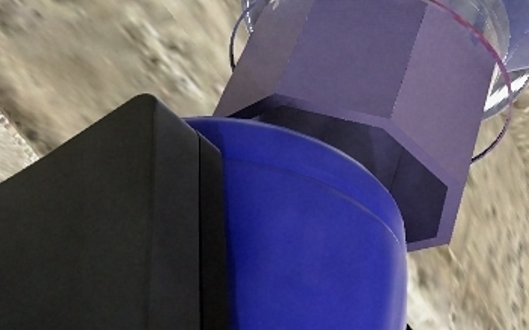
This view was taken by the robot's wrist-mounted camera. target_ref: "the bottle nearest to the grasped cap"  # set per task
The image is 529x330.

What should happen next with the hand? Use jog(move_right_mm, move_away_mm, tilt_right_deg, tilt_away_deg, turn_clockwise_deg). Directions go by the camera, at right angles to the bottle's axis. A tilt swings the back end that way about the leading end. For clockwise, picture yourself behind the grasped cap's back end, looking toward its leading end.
jog(7.3, -0.2, -11, 3, 0)

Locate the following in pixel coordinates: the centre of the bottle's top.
(330, 185)

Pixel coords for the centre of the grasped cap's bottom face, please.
(238, 211)

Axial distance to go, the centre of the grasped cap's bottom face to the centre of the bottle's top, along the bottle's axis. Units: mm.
6.3 mm

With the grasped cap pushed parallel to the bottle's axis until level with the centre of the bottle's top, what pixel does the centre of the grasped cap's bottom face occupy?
(260, 159)
